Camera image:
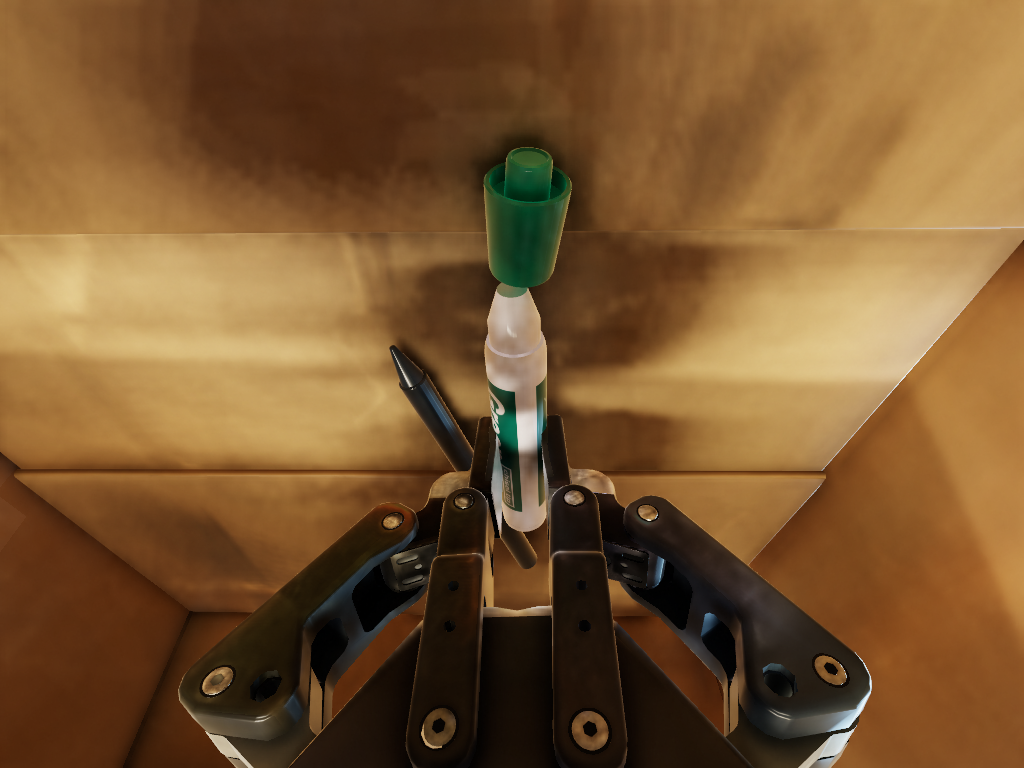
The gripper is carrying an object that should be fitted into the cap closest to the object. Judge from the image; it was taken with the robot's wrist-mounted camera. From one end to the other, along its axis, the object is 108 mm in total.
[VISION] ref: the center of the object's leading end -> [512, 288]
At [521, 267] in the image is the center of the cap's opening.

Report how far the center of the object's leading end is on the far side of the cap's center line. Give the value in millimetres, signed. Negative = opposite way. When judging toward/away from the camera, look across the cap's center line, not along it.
-1.8
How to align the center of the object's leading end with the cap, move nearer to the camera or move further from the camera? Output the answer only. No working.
Further
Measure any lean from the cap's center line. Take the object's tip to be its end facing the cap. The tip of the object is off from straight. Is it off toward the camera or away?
away
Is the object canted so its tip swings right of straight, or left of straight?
Left
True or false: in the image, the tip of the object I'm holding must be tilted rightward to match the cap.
True
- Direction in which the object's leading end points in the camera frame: [-0.05, -0.71, -0.70]
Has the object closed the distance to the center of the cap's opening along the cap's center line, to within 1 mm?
No
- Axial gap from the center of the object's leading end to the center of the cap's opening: 5.5 mm
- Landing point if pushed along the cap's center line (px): [513, 271]
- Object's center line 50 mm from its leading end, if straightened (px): [504, 407]
